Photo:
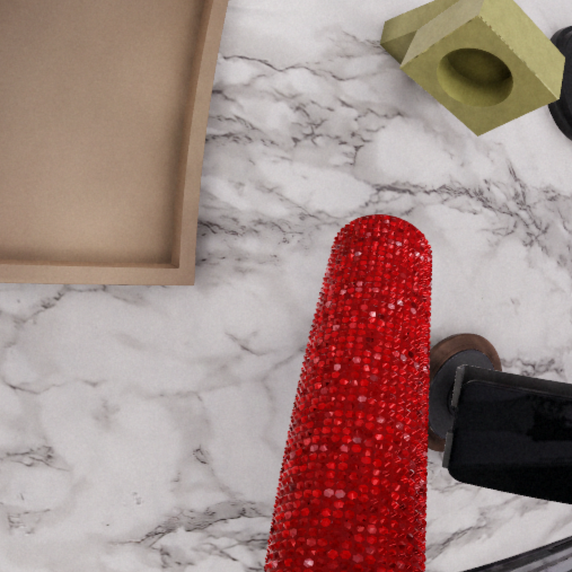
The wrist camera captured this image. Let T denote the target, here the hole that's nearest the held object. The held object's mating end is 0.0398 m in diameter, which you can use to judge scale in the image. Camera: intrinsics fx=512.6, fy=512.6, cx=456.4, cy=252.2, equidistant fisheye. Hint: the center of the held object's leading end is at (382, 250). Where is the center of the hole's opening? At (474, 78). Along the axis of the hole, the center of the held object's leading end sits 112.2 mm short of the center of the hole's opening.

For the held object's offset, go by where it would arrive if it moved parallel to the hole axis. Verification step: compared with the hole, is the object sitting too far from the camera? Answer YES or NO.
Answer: NO
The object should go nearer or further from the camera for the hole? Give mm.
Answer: Further, 3 mm.
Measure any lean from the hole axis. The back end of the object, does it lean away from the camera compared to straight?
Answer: No
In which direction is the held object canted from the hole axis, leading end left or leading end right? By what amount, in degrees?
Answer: 7.9 degrees left
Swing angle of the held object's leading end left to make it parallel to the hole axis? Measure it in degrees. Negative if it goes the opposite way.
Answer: -7.9
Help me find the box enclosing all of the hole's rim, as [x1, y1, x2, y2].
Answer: [436, 48, 513, 106]
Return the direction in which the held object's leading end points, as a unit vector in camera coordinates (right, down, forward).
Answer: [-0.01, -0.66, 0.75]
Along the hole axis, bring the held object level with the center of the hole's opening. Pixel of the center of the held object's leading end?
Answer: (449, 66)
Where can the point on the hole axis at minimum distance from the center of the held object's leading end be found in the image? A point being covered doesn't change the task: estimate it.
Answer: (416, 264)
